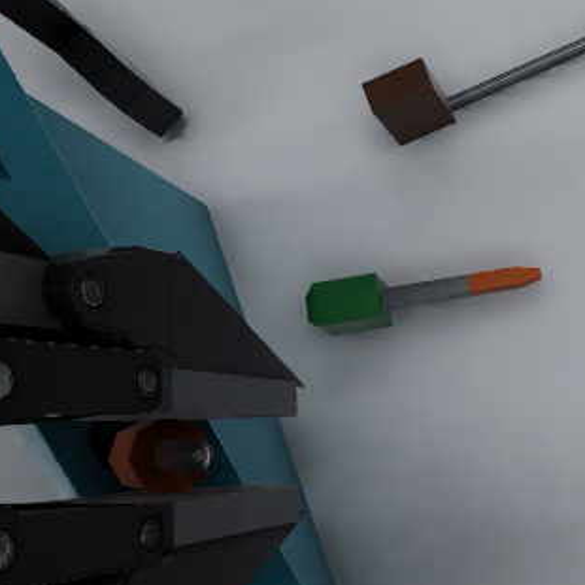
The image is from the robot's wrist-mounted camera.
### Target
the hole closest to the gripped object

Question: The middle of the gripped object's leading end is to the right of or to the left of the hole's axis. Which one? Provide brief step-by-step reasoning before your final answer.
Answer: Leading end at (148, 455), hole at (134, 434)
Gap along the axis ≈ 1.2 mm
Pushed straight in, it lands at (147, 455)
Its miss has a component of 13.1 px right
Scale that way ≈ 6.19 px/mm
Offset = 13.1 / 6.19 = 2.1 mm
Answer: right
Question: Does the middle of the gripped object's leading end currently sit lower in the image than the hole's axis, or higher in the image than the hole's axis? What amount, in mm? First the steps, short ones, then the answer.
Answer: Leading end at (148, 455), hole at (134, 434)
Gap along the axis ≈ 1.2 mm
Pushed straight in, it lands at (147, 455)
Its miss has a component of 21.3 px toward the bottom of the picture
Scale that way ≈ 5.6 px/mm
Offset = 21.3 / 5.6 = 3.8 mm
Answer: 3.8 mm lower
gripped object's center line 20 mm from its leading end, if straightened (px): (173, 455)
